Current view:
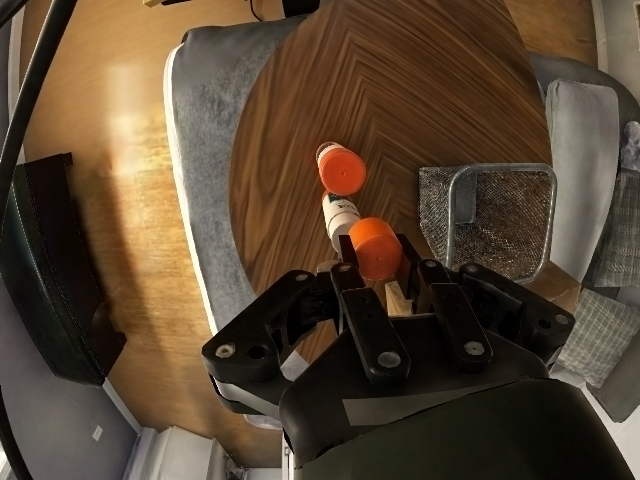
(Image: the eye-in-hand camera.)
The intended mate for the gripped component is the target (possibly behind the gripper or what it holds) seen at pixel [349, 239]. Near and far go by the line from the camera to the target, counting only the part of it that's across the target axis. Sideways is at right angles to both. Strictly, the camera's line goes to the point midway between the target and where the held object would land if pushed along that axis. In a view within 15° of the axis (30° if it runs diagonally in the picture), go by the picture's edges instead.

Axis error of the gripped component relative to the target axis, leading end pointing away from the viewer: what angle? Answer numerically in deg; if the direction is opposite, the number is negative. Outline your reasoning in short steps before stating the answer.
Leading end at (370, 239)
20 mm back along its center line: (376, 254)
If it were straight, that would be at (377, 254)
The difference has a component of 0.5 px away from the viewer
At about 1.67 px/mm, that's 0.5 / 1.67 = 0.3 mm
Its tail end leans asin(0.3 / 20) = 1° that way, so its leading end points toward the viewer
So: -1
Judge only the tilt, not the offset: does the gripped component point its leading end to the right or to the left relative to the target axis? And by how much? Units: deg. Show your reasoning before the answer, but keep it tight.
Leading end at (370, 239)
20 mm back along its center line: (376, 254)
If it were straight, that would be at (377, 254)
The difference has a component of 1.0 px to the left
At about 1.9 px/mm, that's 1.0 / 1.9 = 0.5 mm
Its tail end leans asin(0.5 / 20) = 1° that way, so its leading end points to the right
So: right, 1 degree
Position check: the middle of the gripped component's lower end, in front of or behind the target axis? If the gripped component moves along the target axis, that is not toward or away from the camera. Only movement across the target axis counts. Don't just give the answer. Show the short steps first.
Leading end at (370, 239), target at (349, 239)
Gap along the axis ≈ 19.8 mm
Pushed straight on, it lands at (364, 227)
Its miss has a component of 4.5 px toward the viewer
Scale that way ≈ 1.41 px/mm
Offset = 4.5 / 1.41 = 3.2 mm
So: in front
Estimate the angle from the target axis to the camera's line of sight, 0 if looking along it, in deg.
24 degrees
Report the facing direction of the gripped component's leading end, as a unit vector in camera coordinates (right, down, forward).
[-0.02, -0.41, 0.91]
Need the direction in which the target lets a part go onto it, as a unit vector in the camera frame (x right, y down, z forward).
[-0.04, -0.38, 0.92]
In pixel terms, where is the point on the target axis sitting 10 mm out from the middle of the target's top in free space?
(351, 245)
